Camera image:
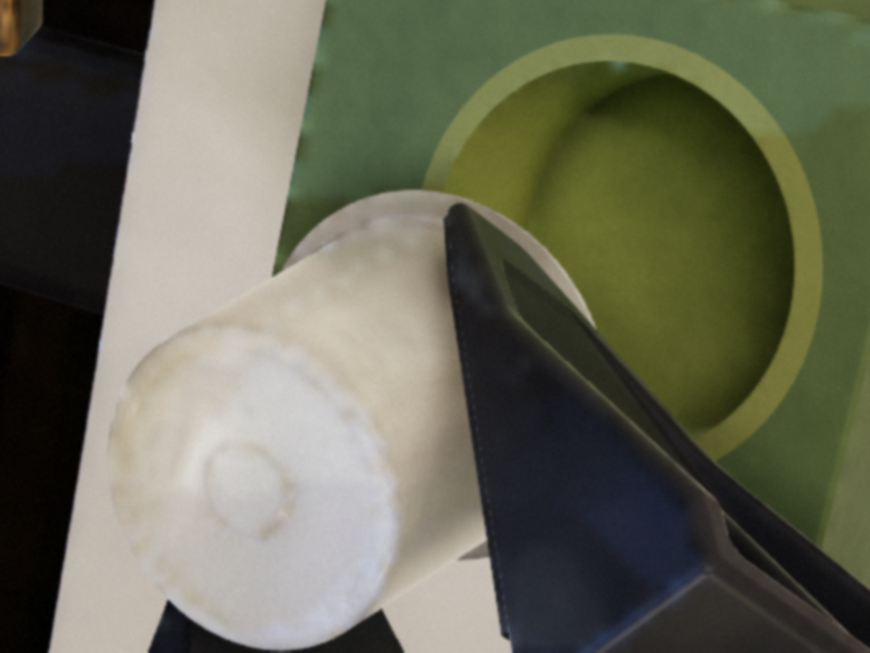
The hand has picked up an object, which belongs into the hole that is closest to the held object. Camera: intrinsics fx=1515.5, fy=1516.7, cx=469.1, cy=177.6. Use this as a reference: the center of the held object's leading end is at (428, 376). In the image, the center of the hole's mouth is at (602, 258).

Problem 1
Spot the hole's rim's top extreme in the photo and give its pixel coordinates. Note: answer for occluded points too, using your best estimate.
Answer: (568, 64)
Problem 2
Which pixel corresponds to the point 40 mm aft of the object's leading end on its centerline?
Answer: (268, 475)
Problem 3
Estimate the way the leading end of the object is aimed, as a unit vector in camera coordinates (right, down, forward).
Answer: [0.41, -0.15, 0.90]
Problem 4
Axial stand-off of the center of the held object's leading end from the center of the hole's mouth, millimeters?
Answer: 8.2 mm
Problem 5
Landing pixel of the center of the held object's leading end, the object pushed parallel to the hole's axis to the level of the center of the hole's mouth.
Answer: (460, 369)
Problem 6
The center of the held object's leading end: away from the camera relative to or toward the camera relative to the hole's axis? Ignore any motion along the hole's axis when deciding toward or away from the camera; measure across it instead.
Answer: Away
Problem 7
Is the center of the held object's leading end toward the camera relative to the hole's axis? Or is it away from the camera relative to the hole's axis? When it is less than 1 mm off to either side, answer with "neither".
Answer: Away
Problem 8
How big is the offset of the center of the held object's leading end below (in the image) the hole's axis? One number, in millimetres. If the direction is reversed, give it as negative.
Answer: 11.5
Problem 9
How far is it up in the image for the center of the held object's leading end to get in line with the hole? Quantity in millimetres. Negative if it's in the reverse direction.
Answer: 11.5
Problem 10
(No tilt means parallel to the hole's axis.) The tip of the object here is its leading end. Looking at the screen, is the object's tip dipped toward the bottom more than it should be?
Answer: No
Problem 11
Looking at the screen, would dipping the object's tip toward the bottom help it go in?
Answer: Yes
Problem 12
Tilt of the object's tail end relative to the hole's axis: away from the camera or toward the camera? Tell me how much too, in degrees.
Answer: Toward, 4.6°
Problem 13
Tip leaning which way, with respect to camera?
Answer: Away from the camera.
